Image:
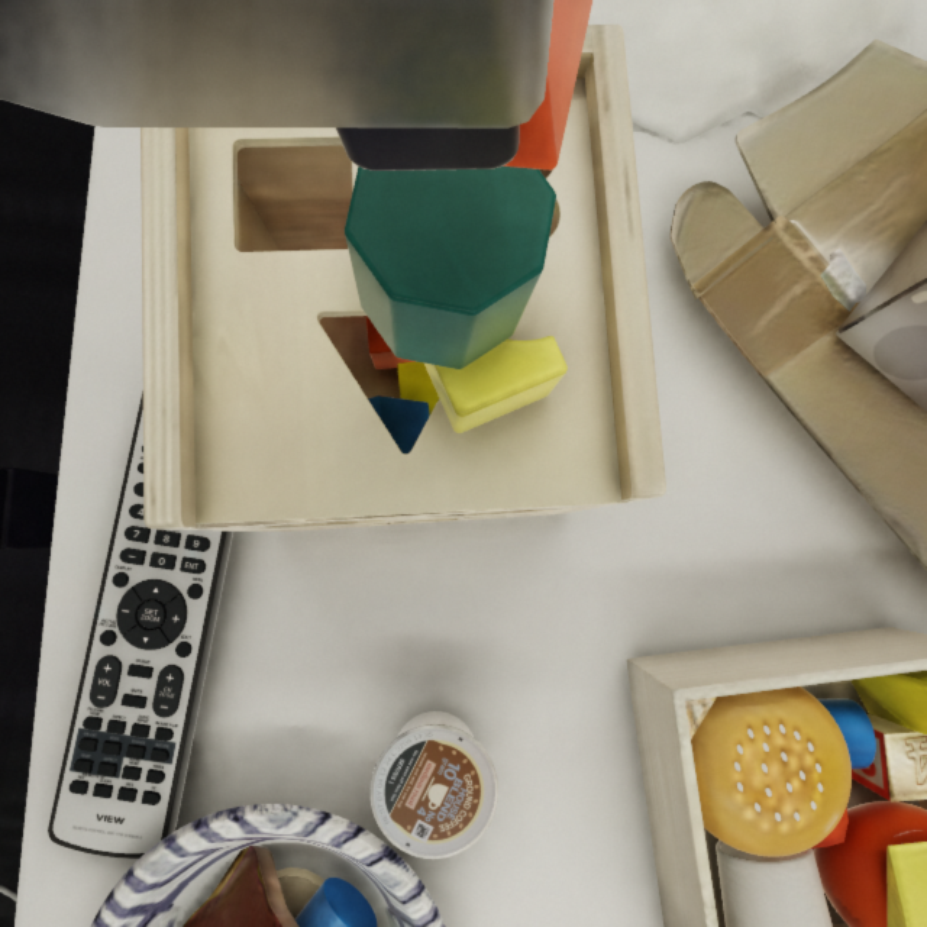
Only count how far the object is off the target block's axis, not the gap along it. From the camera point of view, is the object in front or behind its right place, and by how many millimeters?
Behind, 5.9 mm

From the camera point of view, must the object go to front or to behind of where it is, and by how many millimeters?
To front, 5.9 mm

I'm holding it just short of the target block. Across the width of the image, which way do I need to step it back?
To the left.

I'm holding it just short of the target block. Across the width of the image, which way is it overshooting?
To the right.

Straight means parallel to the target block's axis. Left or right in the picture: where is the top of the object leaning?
Left

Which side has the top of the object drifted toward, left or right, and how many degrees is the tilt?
Left, 14°
